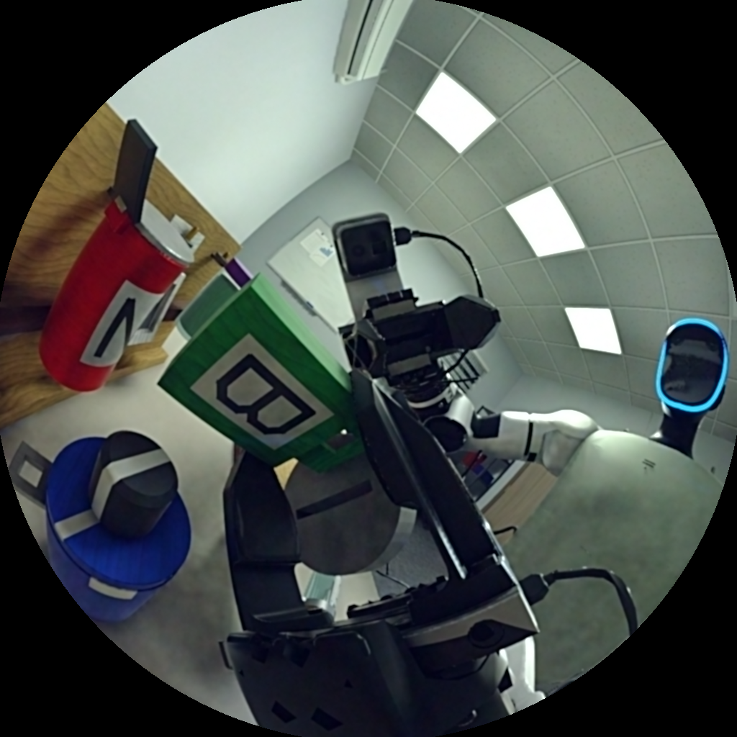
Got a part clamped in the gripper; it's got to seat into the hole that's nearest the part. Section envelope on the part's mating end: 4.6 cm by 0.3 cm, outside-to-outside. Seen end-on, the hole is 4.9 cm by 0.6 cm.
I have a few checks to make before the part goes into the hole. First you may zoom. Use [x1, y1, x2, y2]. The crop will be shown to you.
[130, 260, 510, 640]
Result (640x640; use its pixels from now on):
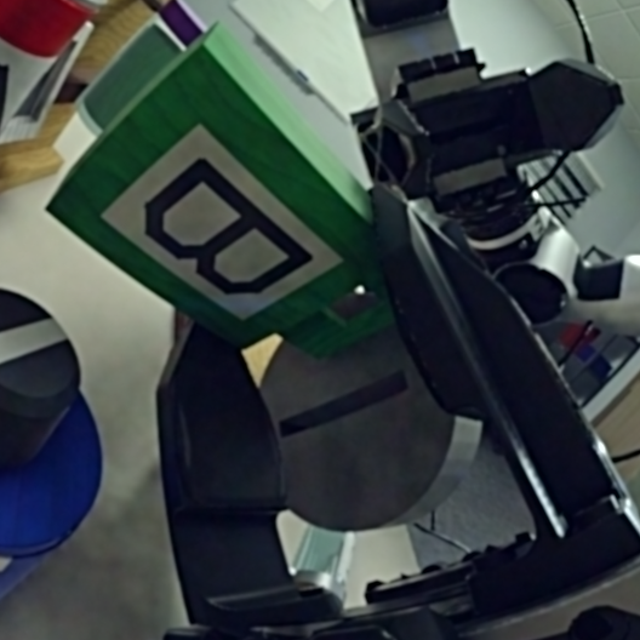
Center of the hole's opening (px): x=337, y=408
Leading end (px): x=381, y=324
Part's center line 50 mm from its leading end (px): x=254, y=222
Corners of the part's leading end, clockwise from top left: x=317, y=352, x=450, y=281, x=453, y=289, x=318, y=361
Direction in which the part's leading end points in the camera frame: [0.51, 0.63, 0.59]
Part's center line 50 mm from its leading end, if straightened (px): x=246, y=246
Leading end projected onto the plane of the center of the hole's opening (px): x=391, y=330
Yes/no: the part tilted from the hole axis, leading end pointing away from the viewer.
No
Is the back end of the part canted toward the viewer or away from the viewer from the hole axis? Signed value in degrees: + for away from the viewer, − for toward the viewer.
+2
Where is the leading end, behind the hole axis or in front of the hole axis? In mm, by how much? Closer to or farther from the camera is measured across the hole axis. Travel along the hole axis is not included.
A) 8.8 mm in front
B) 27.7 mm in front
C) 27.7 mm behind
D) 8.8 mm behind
A
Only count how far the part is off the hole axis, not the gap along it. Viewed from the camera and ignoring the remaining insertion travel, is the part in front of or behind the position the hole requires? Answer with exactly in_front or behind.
in_front
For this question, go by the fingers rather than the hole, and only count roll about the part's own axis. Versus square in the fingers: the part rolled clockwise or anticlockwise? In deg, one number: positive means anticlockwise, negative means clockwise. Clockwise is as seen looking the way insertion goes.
-2
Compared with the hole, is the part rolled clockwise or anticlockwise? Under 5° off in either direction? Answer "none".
none
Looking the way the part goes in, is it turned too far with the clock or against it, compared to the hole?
Against it
